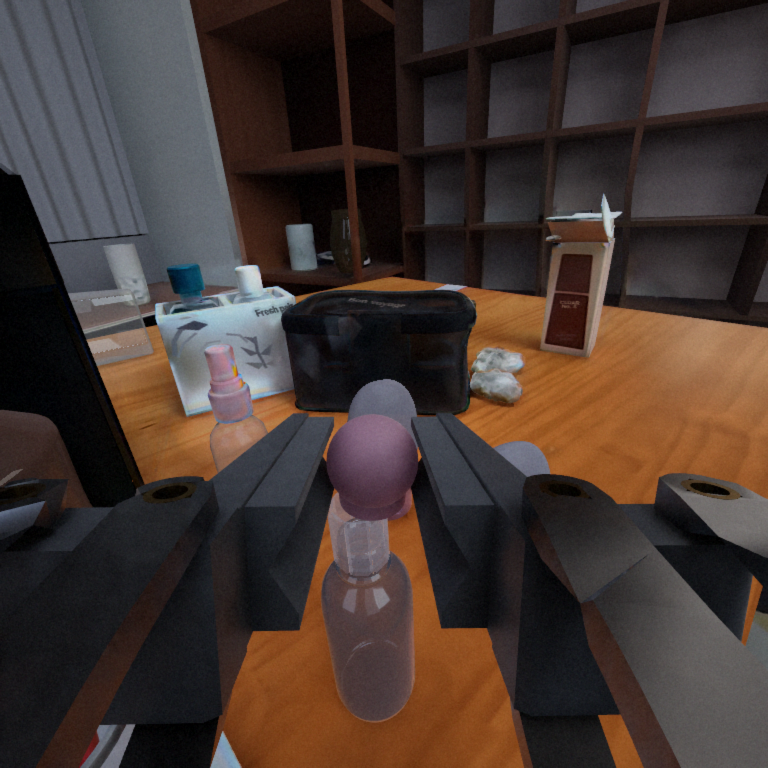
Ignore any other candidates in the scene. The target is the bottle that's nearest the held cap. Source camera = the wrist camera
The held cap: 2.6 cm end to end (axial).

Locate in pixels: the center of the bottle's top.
(357, 503)
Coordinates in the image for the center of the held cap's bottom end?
(372, 497)
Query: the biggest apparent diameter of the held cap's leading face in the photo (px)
66 px
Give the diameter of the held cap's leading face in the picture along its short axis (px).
45 px
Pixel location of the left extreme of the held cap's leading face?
(339, 499)
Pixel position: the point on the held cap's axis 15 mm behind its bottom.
(372, 454)
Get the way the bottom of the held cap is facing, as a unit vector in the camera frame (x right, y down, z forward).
[-0.01, 0.91, 0.41]
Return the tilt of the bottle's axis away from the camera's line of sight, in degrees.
48°
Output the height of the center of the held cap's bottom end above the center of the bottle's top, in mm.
5 mm
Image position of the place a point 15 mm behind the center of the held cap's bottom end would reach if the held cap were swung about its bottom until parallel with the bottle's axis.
(368, 454)
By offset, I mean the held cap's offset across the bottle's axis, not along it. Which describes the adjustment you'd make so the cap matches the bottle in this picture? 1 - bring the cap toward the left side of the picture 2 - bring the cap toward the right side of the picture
1
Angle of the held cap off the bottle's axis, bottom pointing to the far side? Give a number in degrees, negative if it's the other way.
0
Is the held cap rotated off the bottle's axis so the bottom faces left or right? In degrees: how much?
Left, 4°
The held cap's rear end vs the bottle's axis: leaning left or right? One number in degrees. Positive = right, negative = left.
+4
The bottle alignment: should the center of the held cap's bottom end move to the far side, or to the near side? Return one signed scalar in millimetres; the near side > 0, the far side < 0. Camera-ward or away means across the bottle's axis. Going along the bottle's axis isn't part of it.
-3
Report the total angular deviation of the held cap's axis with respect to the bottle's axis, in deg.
4°
